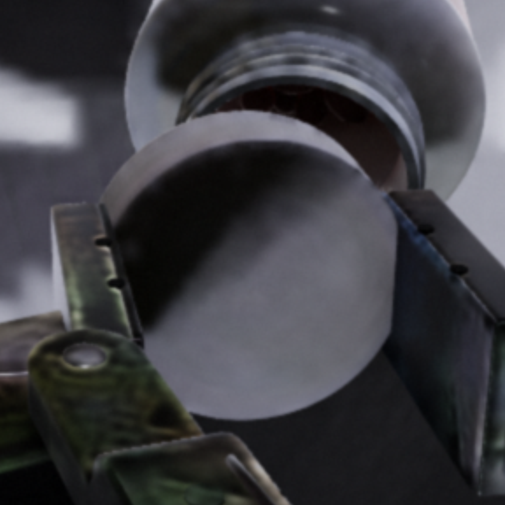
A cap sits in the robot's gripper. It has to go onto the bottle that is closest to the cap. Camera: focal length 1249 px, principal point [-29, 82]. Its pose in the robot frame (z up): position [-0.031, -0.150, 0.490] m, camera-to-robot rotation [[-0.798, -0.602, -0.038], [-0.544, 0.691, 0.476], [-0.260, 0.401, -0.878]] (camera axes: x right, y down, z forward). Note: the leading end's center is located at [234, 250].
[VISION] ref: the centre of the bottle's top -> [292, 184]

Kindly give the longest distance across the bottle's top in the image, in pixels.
249 px

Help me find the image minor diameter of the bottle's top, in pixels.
212 px

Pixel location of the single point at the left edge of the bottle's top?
[170, 169]

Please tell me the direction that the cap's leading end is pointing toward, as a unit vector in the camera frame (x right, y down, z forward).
[-0.02, -0.29, 0.96]

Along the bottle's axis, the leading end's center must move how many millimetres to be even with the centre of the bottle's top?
13.3 mm

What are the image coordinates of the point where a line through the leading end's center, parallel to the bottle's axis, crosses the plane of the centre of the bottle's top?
[241, 202]

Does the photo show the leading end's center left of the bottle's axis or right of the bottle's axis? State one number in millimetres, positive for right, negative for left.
-6.9

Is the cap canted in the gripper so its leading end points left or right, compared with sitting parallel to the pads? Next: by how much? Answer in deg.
0°

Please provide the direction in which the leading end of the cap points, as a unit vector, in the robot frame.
[0.15, 0.27, -0.95]

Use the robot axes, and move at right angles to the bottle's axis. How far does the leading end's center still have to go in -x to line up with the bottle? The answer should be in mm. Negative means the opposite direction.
3.4

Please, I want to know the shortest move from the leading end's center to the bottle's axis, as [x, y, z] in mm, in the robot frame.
[-3.4, -7.2, 0.0]

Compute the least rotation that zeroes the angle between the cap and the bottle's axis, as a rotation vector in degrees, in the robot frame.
[-16, 9, 0]

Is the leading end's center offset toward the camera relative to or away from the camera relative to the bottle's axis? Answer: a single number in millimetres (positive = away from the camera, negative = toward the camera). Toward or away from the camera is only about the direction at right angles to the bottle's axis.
4.1

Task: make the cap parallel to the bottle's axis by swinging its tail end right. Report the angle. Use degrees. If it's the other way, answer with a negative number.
-16

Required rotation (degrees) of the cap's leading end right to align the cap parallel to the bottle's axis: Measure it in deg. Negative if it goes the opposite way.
16

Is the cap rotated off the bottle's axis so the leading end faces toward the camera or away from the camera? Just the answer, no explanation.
Away
